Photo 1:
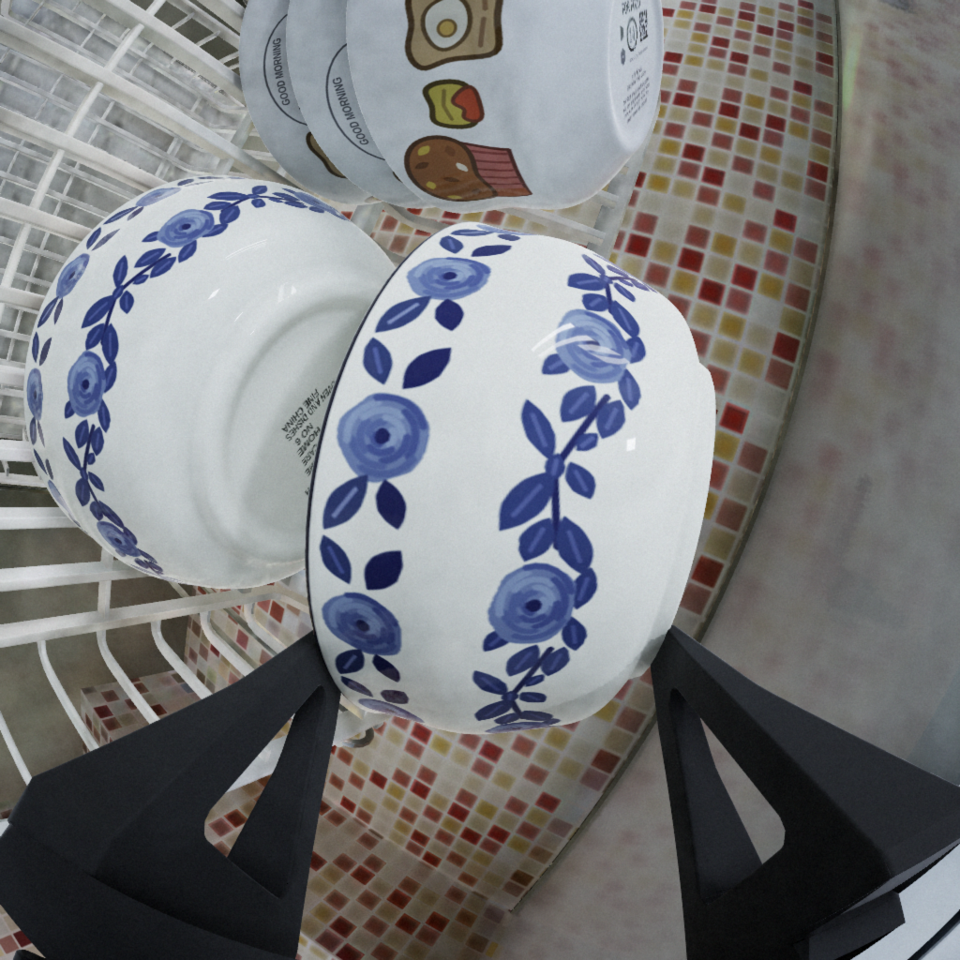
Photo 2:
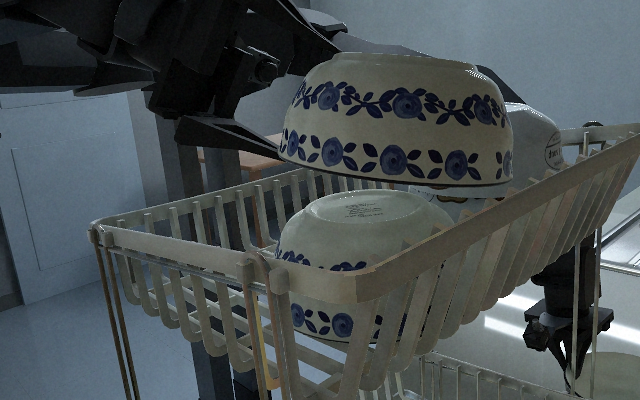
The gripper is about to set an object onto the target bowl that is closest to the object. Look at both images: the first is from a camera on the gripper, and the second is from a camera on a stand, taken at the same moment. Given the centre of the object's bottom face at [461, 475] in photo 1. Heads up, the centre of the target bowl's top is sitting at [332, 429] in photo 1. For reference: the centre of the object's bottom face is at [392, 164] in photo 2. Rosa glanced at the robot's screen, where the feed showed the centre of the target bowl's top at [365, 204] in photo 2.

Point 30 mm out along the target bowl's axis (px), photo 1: [410, 464]
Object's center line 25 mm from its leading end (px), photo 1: [536, 492]
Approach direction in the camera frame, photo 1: [-0.86, -0.36, 0.36]
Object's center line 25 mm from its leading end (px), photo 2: [396, 127]
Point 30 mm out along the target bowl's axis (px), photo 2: [362, 164]
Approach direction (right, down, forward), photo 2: [0.08, 0.96, 0.27]
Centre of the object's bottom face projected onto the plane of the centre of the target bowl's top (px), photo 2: [394, 211]
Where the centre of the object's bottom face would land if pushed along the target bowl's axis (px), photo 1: [381, 441]
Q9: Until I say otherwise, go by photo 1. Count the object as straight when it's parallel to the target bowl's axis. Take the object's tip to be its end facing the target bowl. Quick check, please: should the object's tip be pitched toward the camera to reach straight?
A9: No
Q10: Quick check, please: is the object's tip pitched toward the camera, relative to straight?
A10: Yes
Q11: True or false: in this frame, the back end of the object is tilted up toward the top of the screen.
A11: True
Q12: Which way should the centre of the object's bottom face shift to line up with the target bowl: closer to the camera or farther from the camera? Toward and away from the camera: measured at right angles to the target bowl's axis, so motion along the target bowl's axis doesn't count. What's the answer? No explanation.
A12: Closer
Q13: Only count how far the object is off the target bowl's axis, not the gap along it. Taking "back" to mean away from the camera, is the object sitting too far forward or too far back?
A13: too far back
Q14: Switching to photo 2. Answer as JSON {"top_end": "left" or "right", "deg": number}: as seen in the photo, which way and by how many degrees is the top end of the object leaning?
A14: {"top_end": "right", "deg": 9}
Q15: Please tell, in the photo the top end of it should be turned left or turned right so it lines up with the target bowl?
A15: left
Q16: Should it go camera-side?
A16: No.
